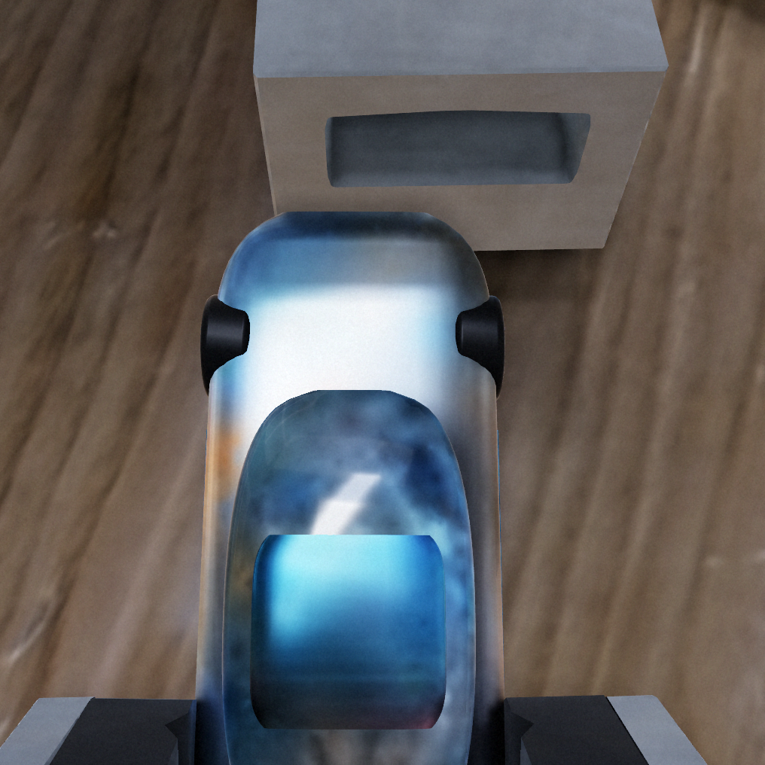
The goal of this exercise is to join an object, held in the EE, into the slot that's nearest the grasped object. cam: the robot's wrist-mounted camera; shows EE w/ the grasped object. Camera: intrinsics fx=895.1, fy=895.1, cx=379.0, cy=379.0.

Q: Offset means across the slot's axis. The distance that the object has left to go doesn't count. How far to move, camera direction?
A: 7.5 mm away from the camera.

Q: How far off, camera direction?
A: 7.5 mm too close to the camera.

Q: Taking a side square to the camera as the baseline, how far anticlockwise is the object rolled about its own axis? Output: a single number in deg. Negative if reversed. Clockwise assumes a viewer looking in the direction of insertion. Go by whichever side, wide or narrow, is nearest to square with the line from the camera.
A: 2

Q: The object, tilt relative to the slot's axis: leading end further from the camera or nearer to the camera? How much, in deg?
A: 17° nearer

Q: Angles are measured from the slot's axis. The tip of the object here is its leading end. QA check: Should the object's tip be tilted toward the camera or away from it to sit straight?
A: The tip should be tilted 17° away from the camera.

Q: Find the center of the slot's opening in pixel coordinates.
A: (455, 149)

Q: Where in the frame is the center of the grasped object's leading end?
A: (354, 213)

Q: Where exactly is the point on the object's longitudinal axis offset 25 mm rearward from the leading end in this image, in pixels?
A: (353, 433)

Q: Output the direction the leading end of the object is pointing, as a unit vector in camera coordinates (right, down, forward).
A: [0.00, -0.98, 0.21]

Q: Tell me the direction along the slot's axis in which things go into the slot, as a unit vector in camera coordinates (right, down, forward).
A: [-0.03, -0.87, 0.49]

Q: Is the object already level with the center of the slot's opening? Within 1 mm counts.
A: no

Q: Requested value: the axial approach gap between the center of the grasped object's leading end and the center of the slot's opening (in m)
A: 0.0156

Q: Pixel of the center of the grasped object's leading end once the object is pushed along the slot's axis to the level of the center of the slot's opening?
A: (353, 112)
